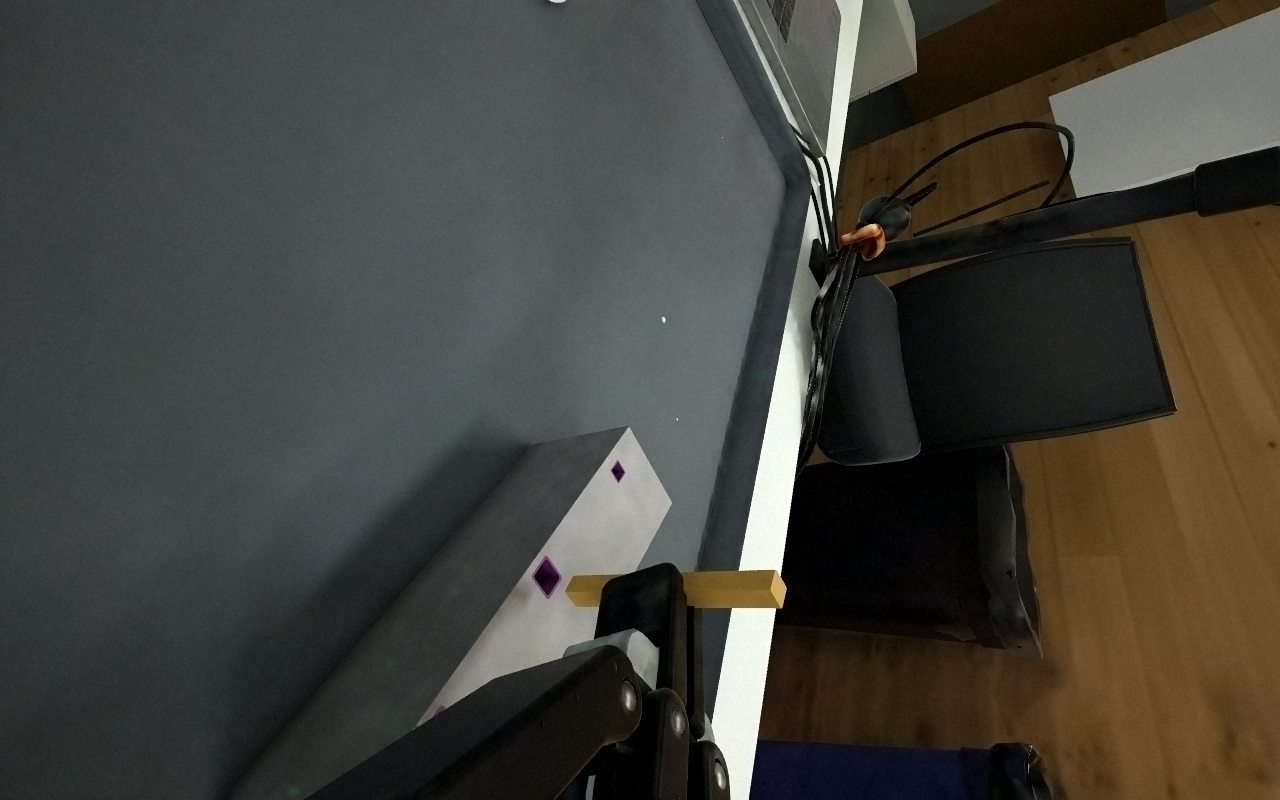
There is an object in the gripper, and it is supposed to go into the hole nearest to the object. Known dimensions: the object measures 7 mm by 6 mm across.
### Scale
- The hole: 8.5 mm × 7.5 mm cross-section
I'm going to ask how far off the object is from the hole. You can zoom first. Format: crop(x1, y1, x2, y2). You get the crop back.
crop(480, 530, 600, 650)
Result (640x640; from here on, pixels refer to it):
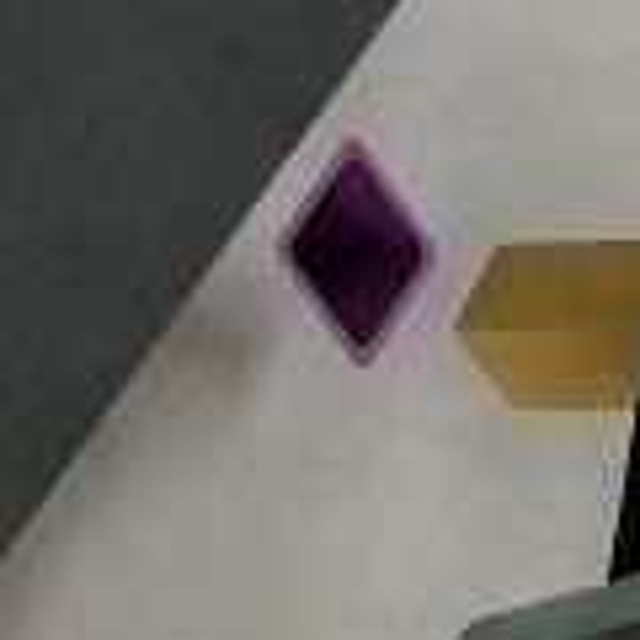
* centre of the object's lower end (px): [509, 326]
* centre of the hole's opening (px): [358, 251]
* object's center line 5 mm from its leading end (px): [579, 325]
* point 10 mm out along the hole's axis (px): [488, 248]
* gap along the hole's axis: 13 mm
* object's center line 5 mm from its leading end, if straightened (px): [579, 326]
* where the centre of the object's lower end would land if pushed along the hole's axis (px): [336, 327]
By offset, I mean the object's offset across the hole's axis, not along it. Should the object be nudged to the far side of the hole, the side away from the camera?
Yes
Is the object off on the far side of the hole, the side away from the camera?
No
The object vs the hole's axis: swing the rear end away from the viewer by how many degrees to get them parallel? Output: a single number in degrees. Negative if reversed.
0
